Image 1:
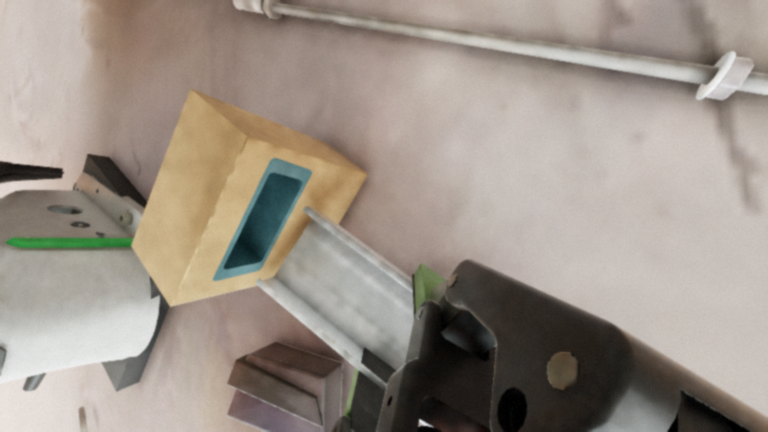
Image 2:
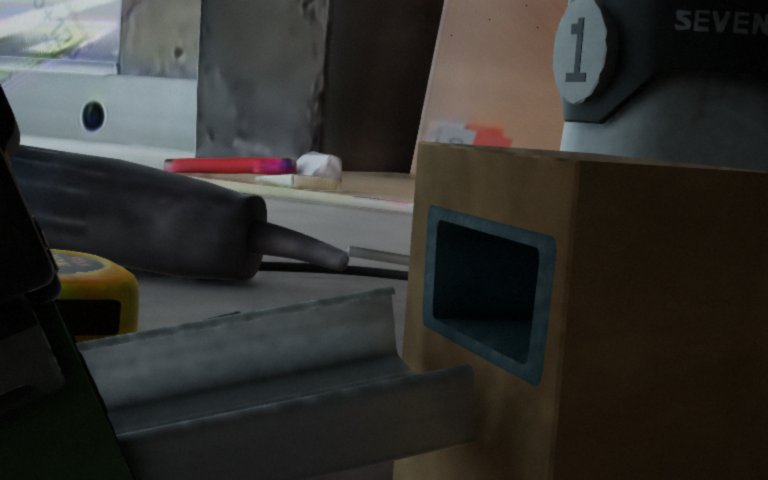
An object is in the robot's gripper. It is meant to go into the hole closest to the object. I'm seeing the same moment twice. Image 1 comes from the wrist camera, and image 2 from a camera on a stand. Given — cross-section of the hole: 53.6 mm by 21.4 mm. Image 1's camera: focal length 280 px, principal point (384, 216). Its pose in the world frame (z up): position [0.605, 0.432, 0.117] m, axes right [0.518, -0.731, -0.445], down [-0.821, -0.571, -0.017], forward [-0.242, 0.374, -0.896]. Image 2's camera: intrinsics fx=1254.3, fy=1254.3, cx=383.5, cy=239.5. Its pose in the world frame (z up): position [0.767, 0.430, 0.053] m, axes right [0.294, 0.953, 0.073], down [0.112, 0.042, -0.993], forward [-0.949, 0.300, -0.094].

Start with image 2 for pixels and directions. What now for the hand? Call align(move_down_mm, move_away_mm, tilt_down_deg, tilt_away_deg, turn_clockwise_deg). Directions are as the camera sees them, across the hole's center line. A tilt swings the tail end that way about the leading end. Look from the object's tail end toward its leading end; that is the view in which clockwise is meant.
align(-15.0, -13.0, -12, -2, -10)
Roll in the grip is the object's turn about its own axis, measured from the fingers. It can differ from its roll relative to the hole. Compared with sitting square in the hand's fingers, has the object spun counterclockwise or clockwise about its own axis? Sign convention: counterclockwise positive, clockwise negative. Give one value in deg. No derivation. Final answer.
-11
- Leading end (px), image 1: (288, 244)
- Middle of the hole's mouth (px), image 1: (264, 223)
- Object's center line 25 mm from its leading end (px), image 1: (324, 272)
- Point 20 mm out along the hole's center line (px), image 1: (290, 249)
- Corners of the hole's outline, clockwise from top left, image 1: (270, 172), (305, 179), (260, 263), (222, 269)
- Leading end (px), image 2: (430, 360)
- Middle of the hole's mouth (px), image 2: (479, 286)
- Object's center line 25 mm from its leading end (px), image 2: (312, 383)
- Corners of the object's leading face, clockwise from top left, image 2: (390, 284), (473, 368), (477, 449), (394, 353)
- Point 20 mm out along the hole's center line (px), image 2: (382, 283)
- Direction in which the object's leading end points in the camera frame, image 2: [0.95, -0.16, 0.28]
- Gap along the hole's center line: 5.2 mm
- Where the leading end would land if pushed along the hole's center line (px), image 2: (454, 360)
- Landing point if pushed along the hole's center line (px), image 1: (282, 238)
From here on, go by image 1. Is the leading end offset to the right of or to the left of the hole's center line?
Right
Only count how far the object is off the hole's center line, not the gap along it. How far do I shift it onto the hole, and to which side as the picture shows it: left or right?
1.0 mm to the left
